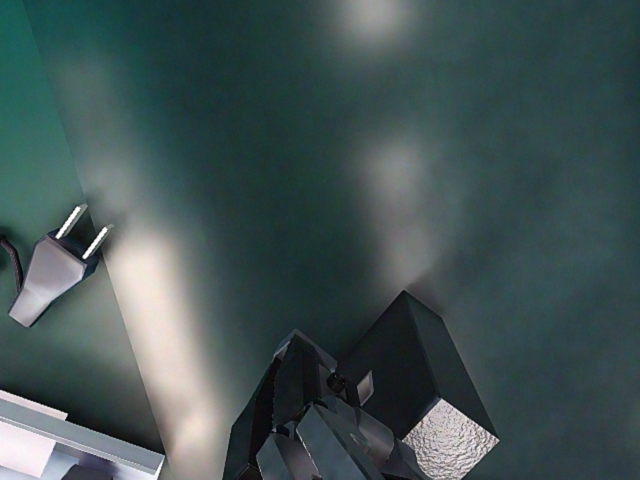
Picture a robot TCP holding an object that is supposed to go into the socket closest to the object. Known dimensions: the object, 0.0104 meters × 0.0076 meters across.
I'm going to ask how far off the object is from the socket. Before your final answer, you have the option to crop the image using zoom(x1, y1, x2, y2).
zoom(240, 320, 400, 480)
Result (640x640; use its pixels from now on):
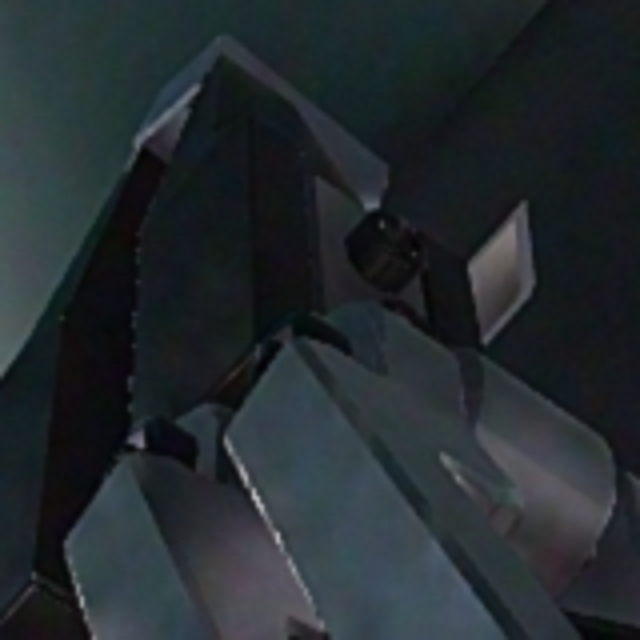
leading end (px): [348, 229]
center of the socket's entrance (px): [465, 315]
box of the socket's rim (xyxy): [412, 220, 522, 414]
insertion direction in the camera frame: [0.80, 0.59, 0.13]
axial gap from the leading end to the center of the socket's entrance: 13.7 mm
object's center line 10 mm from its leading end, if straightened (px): [256, 165]
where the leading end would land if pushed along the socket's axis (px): [472, 316]
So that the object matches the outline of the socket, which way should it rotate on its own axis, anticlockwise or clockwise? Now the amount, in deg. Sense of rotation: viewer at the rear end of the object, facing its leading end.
17.7 deg anticlockwise
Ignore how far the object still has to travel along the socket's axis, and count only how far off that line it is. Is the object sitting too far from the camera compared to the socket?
No
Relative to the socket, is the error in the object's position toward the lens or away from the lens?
Toward the lens
